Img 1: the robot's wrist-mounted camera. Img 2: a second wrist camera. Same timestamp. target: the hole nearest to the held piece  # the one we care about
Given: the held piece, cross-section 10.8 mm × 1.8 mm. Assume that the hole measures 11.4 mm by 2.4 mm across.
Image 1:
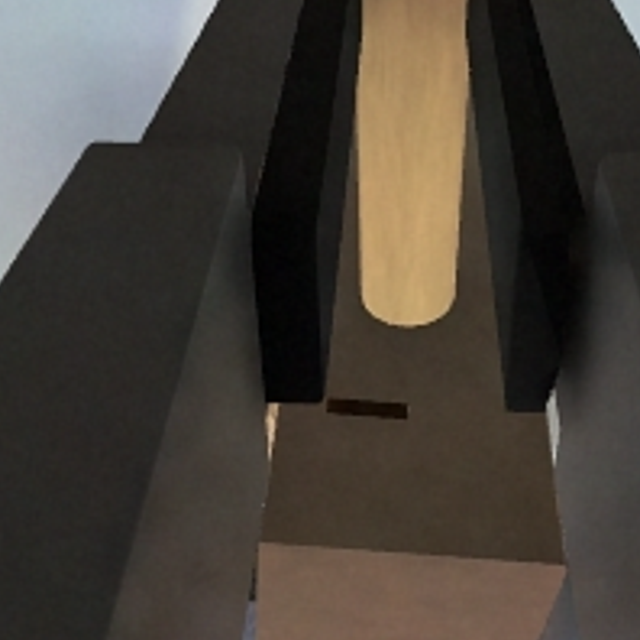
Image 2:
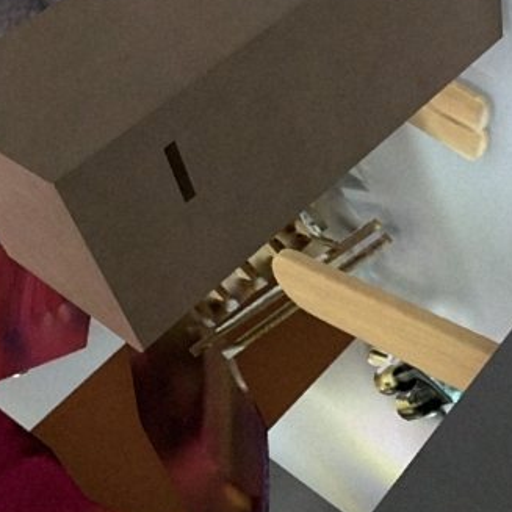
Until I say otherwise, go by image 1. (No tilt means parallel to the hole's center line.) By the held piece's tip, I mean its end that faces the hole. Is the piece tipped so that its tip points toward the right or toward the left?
Its tip points toward the right.
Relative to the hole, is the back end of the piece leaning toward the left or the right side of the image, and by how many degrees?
Toward the left side, 5.0 degrees
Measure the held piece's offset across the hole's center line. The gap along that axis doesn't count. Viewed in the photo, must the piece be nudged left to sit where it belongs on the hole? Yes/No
Yes
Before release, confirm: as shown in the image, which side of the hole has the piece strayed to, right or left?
Right
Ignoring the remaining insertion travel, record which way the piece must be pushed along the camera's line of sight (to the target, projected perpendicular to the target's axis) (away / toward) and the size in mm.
Away, 4.8 mm
